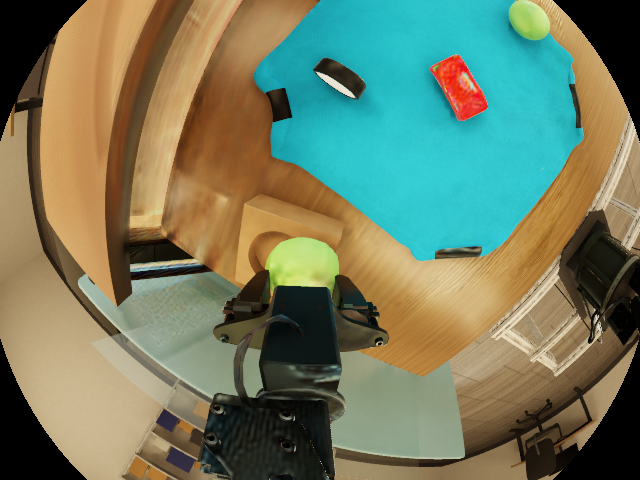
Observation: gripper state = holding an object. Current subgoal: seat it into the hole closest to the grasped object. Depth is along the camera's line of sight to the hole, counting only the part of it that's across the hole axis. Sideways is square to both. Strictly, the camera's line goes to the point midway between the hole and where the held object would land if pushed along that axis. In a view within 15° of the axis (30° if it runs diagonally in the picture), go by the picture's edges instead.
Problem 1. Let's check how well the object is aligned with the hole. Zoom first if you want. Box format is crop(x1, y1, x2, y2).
crop(230, 160, 420, 350)
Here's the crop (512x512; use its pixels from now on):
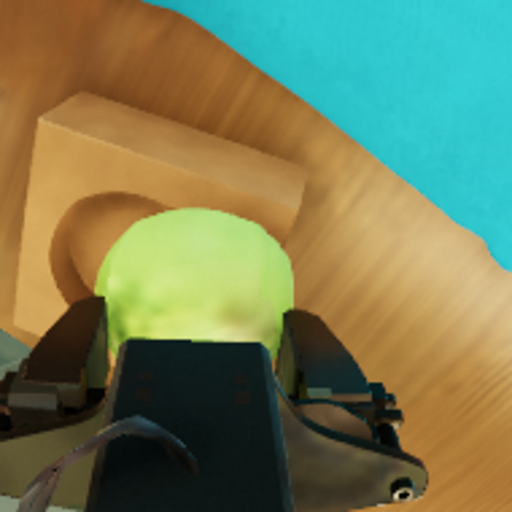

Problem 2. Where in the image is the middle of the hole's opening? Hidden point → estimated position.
(131, 278)

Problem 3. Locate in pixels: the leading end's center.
(196, 298)

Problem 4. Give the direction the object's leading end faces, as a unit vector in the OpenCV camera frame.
[-0.06, -0.45, 0.89]

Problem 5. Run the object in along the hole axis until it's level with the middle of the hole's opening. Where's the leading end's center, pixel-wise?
(207, 273)

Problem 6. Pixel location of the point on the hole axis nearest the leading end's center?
(117, 301)

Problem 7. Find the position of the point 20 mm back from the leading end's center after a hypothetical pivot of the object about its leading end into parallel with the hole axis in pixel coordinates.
(179, 335)

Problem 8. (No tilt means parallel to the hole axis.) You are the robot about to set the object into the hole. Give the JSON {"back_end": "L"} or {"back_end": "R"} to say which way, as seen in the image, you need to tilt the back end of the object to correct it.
{"back_end": "L"}

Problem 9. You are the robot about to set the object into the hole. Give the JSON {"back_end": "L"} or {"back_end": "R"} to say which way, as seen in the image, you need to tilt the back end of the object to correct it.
{"back_end": "L"}

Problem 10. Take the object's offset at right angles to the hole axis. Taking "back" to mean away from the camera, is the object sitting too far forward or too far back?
too far forward

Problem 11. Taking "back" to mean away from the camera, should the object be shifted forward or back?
back
